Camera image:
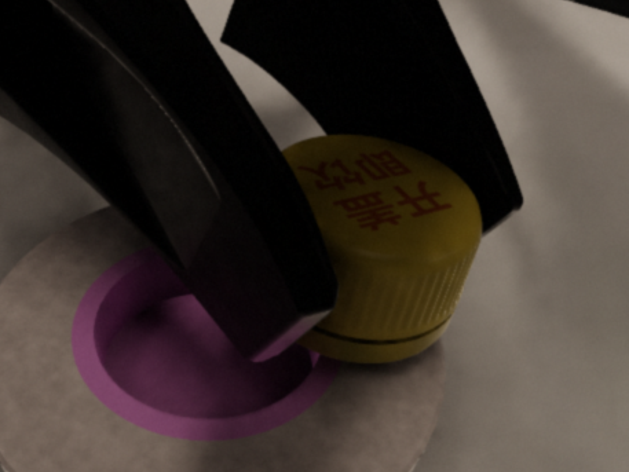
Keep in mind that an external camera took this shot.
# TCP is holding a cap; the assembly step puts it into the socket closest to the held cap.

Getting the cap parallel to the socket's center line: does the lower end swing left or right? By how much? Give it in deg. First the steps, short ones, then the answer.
Lower end at [353, 281]
10 mm back along its center line: [366, 228]
If it were straight, that would be at [365, 227]
The difference has a component of 1.4 px right
At about 7.25 px/mm, that's 1.4 / 7.25 = 0.2 mm
Its rear end leans asin(0.2 / 10) = 1° that way, so its lower end points left
So: right, 1°
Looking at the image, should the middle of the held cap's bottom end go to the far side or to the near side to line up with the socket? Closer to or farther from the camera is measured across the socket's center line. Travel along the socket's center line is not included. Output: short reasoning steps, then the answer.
Lower end at [353, 281], socket at [208, 322]
Gap along the axis ≈ 3.7 mm
Pushed straight in, it lands at [348, 299]
Its miss has a component of 40.6 px to the far side
Scale that way ≈ 4.9 px/mm
Offset = 40.6 / 4.9 = 8.3 mm
So: near side
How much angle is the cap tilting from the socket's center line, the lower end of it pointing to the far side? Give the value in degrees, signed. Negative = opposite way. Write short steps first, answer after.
If it were straight, the cap would be seen about 49° from end-on
It's seen about 49° from end-on
Its rear end leans 49 - 49 = 0°
So: 0
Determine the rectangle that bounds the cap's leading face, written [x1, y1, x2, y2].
[249, 218, 452, 364]
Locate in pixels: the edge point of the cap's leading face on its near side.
[352, 363]
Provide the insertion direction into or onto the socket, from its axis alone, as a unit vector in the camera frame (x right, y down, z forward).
[0.02, 0.75, 0.67]
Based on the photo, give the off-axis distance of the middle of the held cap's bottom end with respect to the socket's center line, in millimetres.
21.6 mm
